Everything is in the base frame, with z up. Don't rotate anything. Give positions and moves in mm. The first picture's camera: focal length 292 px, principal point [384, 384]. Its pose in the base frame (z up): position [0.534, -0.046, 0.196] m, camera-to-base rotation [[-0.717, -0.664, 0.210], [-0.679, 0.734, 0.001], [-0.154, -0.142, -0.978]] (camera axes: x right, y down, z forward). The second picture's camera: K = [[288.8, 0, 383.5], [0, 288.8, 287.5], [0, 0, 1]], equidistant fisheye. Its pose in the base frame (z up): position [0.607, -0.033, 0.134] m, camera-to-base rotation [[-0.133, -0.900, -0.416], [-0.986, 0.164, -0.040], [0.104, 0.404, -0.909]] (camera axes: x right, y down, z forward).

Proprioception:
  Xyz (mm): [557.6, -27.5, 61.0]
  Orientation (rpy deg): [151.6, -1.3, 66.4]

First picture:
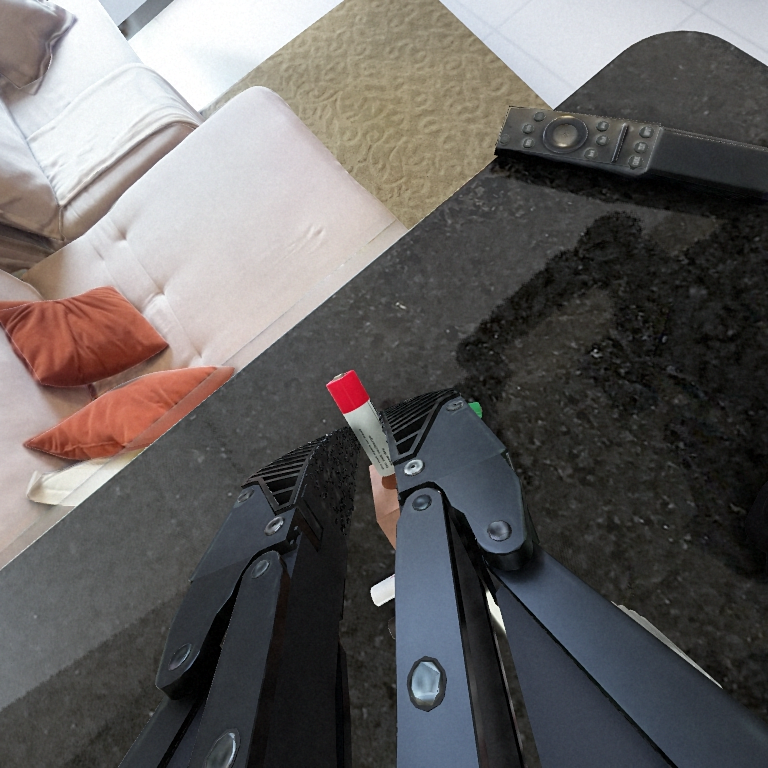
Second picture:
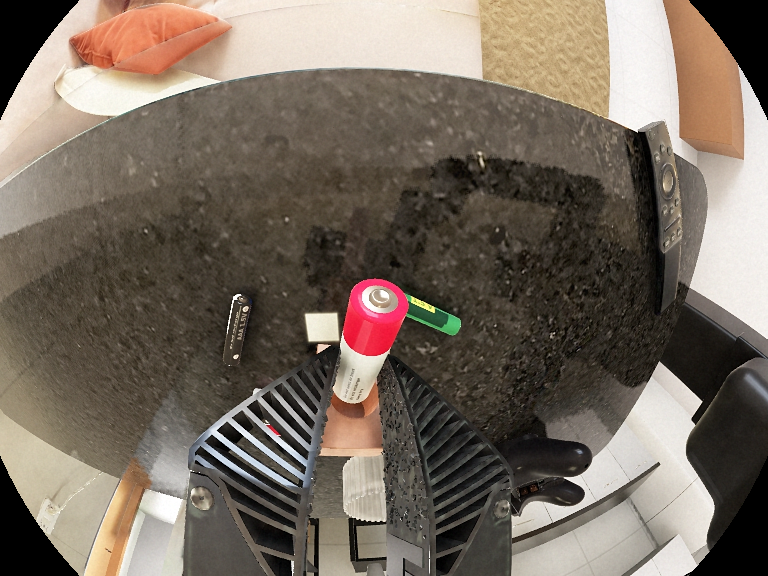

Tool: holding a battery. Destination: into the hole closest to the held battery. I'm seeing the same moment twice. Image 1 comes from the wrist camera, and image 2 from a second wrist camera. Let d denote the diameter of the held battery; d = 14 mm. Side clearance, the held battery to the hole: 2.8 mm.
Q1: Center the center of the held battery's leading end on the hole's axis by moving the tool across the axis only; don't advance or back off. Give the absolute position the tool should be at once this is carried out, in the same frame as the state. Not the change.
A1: [556.3, -29.0, 62.2]
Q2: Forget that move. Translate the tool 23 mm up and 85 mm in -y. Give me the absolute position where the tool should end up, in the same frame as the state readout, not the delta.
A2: [557.6, -112.5, 84.0]
